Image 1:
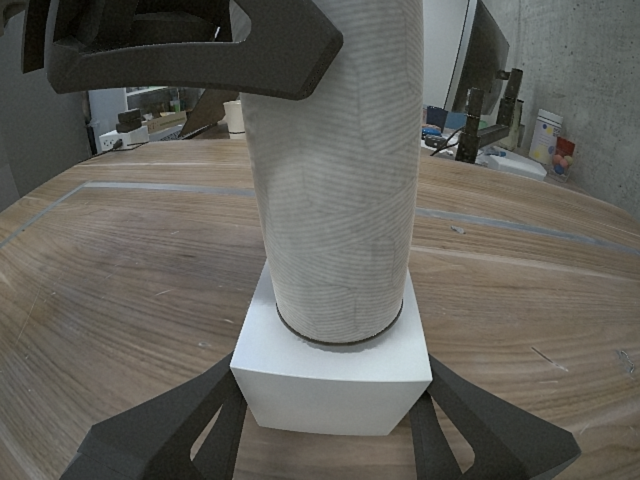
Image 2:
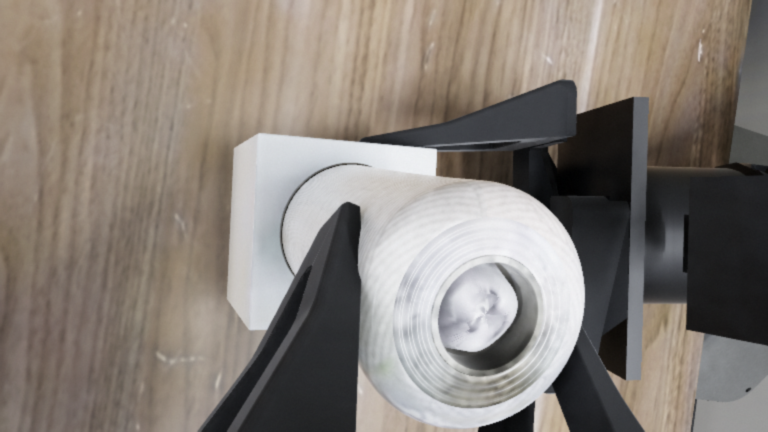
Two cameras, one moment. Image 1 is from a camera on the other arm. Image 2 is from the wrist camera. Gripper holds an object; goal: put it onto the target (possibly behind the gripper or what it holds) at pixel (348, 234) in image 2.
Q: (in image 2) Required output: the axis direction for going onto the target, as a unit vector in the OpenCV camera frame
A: [-0.35, -0.03, 0.94]
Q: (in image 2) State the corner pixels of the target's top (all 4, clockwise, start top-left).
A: (257, 131), (438, 148), (429, 327), (247, 331)
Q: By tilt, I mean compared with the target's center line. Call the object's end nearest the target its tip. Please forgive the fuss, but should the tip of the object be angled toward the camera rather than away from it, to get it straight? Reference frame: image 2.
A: Yes
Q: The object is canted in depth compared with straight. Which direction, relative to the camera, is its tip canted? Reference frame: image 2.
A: Away from the camera
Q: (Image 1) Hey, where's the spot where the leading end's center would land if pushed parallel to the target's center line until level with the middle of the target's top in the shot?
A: (338, 302)
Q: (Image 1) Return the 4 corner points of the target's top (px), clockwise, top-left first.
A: (270, 246), (406, 256), (434, 380), (227, 366)
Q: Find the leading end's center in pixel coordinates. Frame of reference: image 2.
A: (349, 232)
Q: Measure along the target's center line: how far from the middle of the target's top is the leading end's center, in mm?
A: 3.3 mm
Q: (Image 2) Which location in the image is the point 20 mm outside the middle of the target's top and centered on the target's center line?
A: (366, 238)
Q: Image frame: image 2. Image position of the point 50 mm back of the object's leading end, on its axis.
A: (395, 260)
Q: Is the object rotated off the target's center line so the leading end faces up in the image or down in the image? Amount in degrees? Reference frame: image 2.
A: Up, 6°
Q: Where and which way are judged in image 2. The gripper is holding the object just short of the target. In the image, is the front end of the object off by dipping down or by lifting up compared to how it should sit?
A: up
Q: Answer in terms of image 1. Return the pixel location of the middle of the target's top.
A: (336, 302)
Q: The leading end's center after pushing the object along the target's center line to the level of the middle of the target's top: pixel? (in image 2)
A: (346, 232)
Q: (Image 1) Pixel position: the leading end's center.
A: (339, 296)
